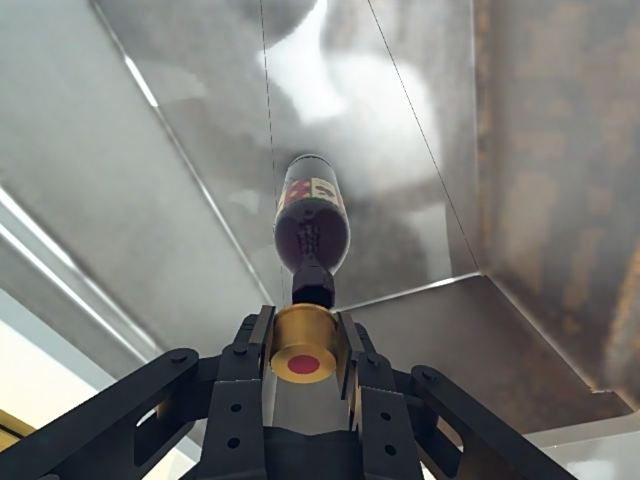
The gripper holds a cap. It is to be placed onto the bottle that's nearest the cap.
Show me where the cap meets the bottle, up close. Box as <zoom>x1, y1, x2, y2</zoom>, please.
<zoom>240, 230, 380, 370</zoom>
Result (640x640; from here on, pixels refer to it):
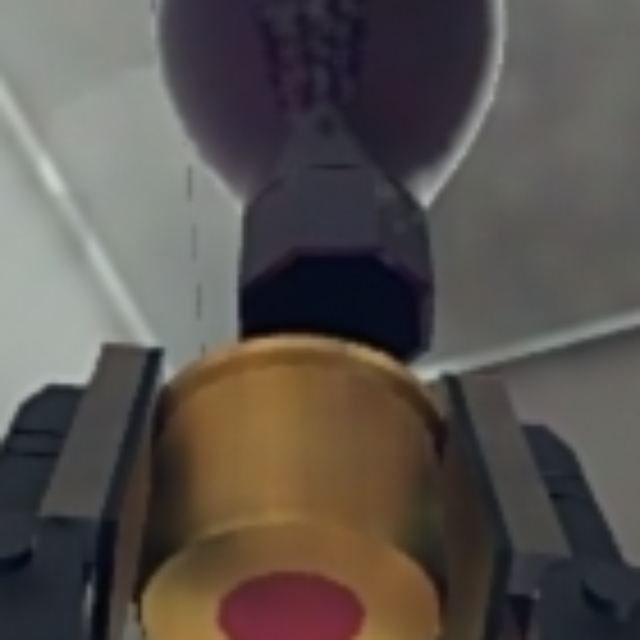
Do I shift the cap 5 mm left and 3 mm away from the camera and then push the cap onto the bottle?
No. That move goes the wrong way. Move the cap 5 mm right and 3 mm away from the camera. Then push it straight on.
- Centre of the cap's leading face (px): (296, 445)
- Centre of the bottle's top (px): (336, 320)
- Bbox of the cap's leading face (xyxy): [143, 336, 447, 541]
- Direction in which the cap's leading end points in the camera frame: [-0.02, -0.53, 0.85]
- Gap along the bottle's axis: 22 mm
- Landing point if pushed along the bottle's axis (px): (299, 303)
